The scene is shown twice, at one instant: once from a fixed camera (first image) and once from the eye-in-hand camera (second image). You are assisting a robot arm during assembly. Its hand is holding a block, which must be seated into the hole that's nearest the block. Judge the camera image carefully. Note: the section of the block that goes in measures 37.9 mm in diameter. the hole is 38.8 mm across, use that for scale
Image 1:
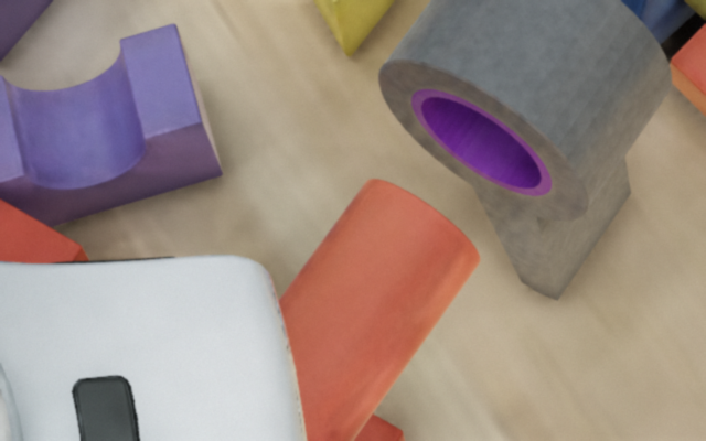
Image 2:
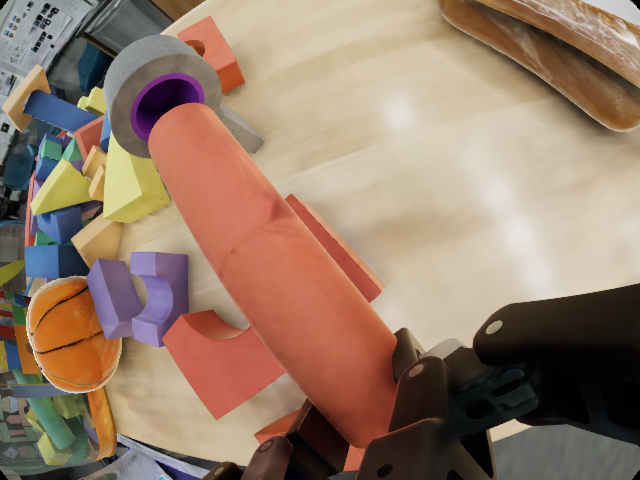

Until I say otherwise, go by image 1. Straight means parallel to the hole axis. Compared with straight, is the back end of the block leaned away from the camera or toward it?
Away from the camera
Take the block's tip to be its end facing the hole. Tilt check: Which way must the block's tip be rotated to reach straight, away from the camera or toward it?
The tip must be rotated 3.5° away from the camera.
